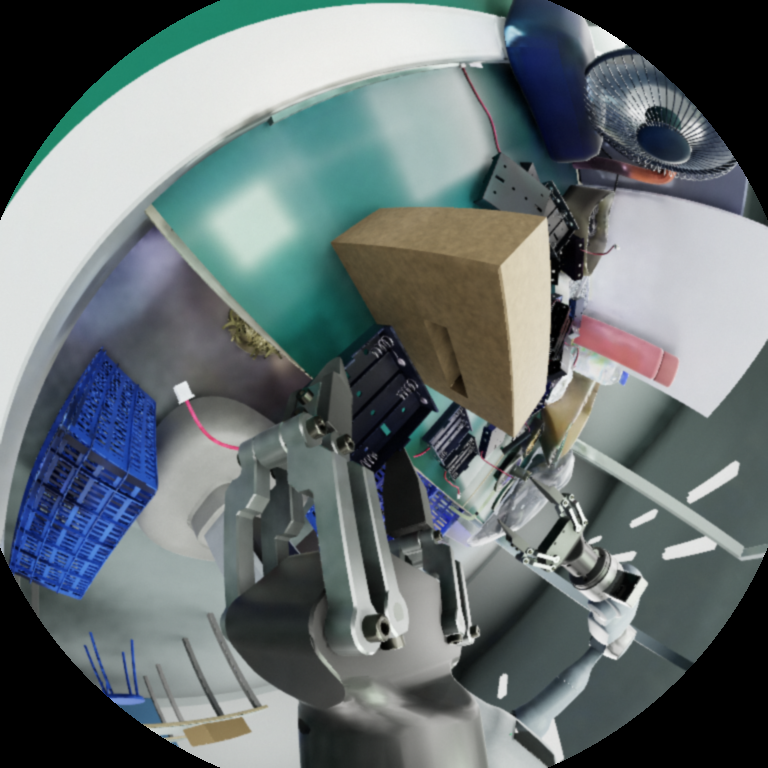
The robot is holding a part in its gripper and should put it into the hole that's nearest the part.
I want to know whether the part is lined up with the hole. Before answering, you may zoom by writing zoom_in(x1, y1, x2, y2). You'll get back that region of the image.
zoom_in(240, 250, 490, 500)
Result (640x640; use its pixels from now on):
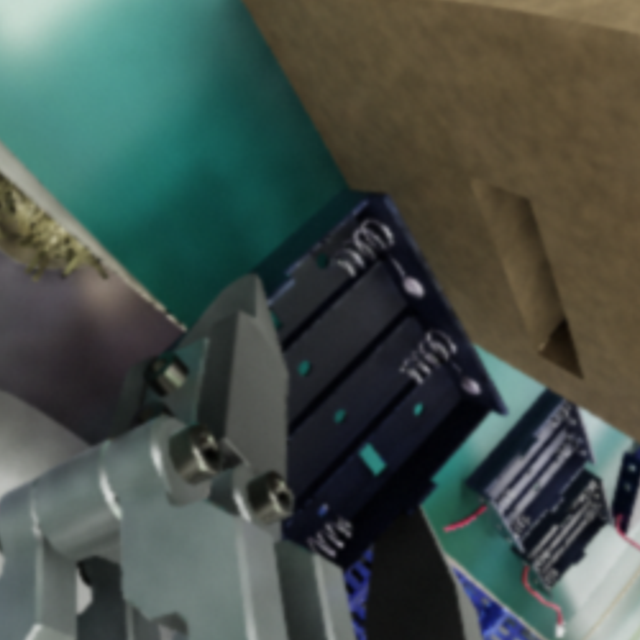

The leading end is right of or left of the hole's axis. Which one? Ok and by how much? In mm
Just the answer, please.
Left, 13.4 mm

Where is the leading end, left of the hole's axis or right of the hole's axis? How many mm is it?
Left, 13.4 mm

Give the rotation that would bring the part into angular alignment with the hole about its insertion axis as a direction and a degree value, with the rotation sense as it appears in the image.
clockwise 13.1 deg

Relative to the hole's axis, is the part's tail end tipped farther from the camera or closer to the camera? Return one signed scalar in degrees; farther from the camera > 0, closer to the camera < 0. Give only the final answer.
-6.3

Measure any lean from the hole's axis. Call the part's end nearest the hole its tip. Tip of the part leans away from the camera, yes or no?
Yes

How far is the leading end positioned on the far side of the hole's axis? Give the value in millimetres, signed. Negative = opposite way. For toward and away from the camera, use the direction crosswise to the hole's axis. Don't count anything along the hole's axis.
-1.0

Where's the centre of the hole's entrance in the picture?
(533, 289)

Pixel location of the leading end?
(435, 305)

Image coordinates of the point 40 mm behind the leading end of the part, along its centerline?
(305, 438)

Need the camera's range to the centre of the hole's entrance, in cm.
16.6 cm

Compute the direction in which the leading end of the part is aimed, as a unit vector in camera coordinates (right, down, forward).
[0.67, -0.68, 0.30]

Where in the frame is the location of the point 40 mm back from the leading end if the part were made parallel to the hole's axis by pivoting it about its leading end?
(305, 442)

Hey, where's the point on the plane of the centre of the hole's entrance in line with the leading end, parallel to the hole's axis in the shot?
(490, 247)
